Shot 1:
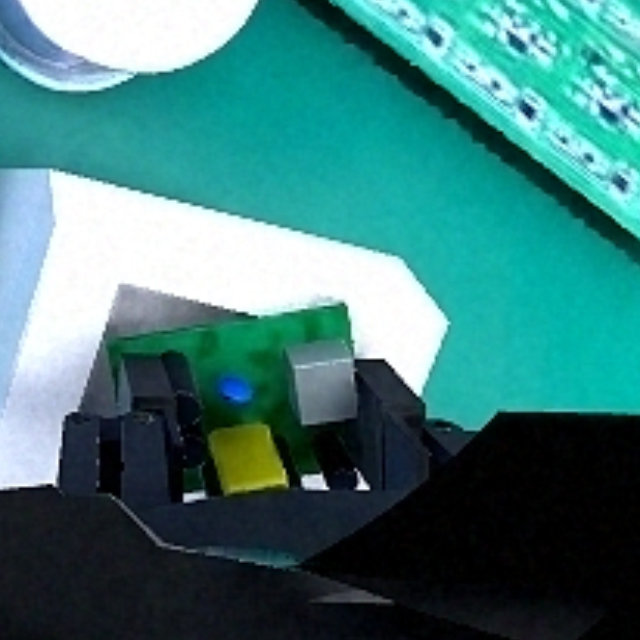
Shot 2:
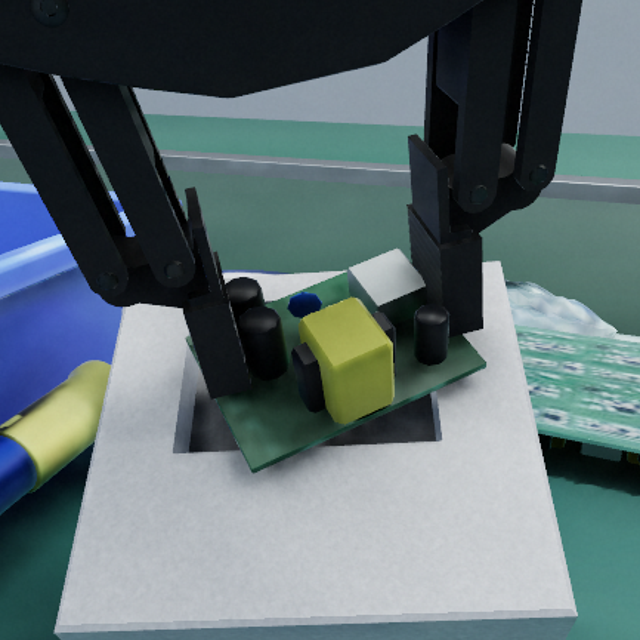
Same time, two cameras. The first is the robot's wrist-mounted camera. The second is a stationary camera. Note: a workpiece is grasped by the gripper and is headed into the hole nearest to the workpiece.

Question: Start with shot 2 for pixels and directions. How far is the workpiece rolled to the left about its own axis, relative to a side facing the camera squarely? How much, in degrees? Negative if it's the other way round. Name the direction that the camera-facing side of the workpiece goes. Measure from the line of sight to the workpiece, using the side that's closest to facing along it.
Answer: -20
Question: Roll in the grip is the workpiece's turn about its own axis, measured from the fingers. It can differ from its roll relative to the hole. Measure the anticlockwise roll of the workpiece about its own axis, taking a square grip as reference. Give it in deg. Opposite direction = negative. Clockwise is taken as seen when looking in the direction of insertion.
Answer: 11
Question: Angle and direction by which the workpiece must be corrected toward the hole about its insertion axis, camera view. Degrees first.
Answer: 25° clockwise
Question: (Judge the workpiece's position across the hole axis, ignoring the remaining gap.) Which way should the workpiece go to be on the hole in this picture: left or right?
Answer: left
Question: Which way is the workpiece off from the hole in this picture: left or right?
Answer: right
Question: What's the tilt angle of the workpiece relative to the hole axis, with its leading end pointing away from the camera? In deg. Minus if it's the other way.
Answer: -1
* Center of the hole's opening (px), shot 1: (210, 391)
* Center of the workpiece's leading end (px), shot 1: (237, 401)
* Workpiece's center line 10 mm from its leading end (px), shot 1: (249, 436)
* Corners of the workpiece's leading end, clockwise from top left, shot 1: (105, 339), (346, 302), (366, 462), (133, 497)
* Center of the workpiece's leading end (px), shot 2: (330, 354)
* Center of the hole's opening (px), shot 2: (306, 367)
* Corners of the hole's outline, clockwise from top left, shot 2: (192, 305), (424, 291), (442, 441), (172, 453)
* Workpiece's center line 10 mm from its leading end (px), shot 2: (325, 318)
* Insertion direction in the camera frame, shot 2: [0.08, 0.61, 0.79]
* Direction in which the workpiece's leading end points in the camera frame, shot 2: [0.10, 0.62, 0.78]
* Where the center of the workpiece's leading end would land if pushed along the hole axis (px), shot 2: (331, 362)
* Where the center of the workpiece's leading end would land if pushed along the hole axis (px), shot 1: (234, 393)
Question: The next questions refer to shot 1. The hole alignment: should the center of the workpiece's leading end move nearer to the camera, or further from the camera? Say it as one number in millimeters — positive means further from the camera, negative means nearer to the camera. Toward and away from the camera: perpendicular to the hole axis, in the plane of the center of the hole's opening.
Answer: -2.0
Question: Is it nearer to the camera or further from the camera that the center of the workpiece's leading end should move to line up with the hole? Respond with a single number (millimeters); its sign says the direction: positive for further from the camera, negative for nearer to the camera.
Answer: -2.0
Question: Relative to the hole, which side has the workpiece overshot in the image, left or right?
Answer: Right
